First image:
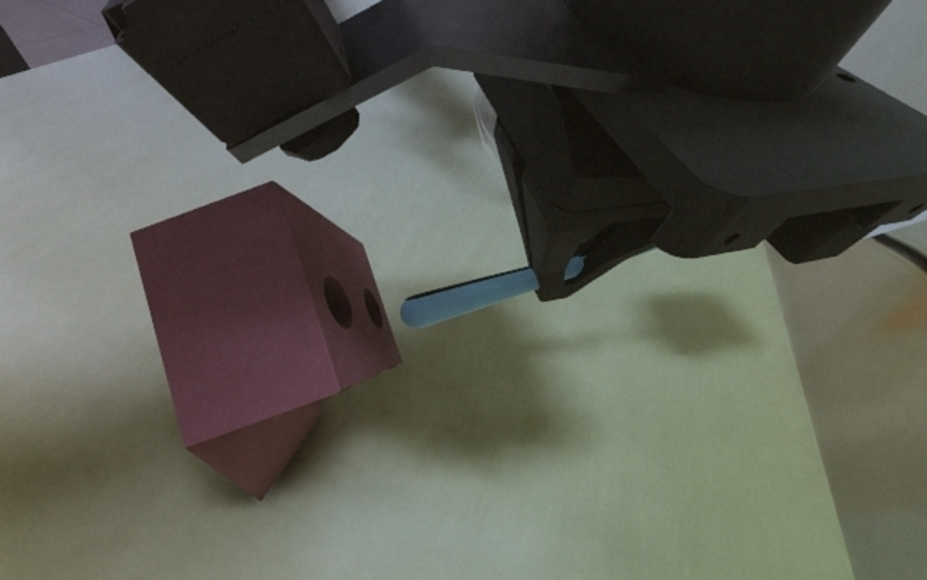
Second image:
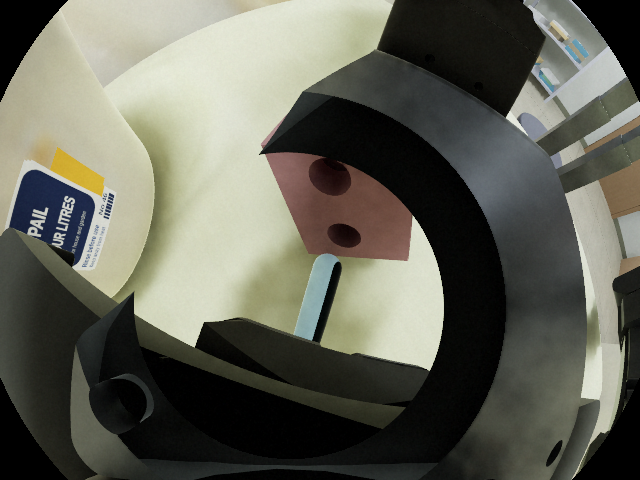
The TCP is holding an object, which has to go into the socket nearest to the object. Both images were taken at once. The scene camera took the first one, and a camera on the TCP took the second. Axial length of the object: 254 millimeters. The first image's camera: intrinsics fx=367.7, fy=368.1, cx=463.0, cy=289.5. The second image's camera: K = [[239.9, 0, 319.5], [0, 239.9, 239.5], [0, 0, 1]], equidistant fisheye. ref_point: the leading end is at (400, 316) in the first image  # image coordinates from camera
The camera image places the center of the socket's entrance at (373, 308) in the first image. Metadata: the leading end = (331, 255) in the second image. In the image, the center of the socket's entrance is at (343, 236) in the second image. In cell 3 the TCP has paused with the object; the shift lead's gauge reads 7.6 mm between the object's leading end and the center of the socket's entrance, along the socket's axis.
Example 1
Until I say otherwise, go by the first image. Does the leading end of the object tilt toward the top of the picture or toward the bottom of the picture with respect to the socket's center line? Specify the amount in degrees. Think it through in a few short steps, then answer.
Leading end at (400, 316)
50 mm back along its center line: (521, 283)
If it were straight, that would be at (521, 273)
The difference has a component of 10.6 px toward the bottom of the picture
At about 2.52 px/mm, that's 10.6 / 2.52 = 4.2 mm
Its back end leans asin(4.2 / 50) = 5° that way, so its leading end points toward the top of the picture
Answer: 5 degrees up
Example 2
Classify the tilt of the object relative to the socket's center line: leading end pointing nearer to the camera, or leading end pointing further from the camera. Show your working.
If it were straight, the object would be seen about 79° from end-on
It's seen about 86° from end-on
Its back end leans 86 - 79 = 7° further from the camera, so its leading end points nearer to the camera
Answer: Nearer
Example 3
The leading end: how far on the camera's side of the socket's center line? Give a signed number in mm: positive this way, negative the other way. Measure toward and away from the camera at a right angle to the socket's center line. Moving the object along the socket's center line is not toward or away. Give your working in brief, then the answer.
The first image: leading end at (400, 316), socket at (373, 308)
The second image: leading end at (331, 255), socket at (343, 236)
Let g be the gap along the axis, d the offset away from the first image's camera, and s the offset downward in the first image
s ≈ 6.5 mm
In the first image it looks 8.6 mm out along the axis: 0.97 g + 0.25 d - 0.01 s = 8.6
In the second image it looks -3.8 mm across the axis (right is positive): 0.41 d - 0.91 s = -3.8
Solving: g = 7.6 mm, d = 5.2 mm
Answer: -5.2
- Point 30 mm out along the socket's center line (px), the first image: (448, 281)
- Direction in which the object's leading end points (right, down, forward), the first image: [-0.96, 0.26, -0.10]
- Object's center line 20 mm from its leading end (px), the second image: (319, 294)
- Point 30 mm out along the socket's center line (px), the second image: (329, 293)
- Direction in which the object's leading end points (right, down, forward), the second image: [0.28, -0.84, 0.46]
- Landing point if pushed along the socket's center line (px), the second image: (334, 243)
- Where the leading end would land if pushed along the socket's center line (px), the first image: (382, 323)
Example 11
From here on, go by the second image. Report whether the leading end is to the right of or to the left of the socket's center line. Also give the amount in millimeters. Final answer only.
3.6 mm left
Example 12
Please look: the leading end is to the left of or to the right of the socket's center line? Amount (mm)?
3.6 mm left
